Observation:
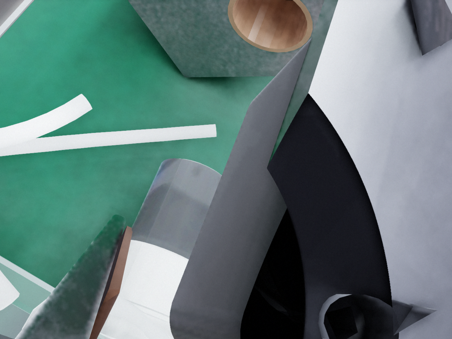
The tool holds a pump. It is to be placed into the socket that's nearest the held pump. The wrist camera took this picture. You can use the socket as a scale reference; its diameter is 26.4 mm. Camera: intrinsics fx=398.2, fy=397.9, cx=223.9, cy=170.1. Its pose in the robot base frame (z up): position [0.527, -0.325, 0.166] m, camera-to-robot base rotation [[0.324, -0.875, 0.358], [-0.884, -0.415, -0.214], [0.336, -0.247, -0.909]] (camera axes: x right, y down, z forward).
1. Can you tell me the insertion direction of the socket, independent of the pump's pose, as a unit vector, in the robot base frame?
[1.00, 0.00, 0.00]
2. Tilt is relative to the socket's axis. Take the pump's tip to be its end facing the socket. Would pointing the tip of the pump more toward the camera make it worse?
No
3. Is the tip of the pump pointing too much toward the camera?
No
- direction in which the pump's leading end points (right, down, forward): [0.32, -0.85, 0.42]
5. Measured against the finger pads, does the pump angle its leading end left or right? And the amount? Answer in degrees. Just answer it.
0°
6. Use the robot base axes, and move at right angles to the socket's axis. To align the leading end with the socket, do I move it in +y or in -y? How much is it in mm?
1.1 mm -y
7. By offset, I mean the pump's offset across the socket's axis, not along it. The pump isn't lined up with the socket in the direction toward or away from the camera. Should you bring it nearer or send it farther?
Nearer
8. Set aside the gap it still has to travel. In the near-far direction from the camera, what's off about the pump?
It's too far from the camera.
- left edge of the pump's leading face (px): (166, 160)
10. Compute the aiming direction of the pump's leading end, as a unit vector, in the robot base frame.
[1.00, -0.02, -0.06]
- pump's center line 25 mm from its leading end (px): (169, 245)
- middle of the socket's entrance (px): (269, 21)
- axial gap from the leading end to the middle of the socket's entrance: 56.5 mm
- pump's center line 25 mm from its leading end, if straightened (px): (169, 246)
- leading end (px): (198, 173)
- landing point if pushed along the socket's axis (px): (251, 40)
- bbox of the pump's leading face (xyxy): [166, 154, 230, 190]
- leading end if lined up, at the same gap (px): (214, 164)
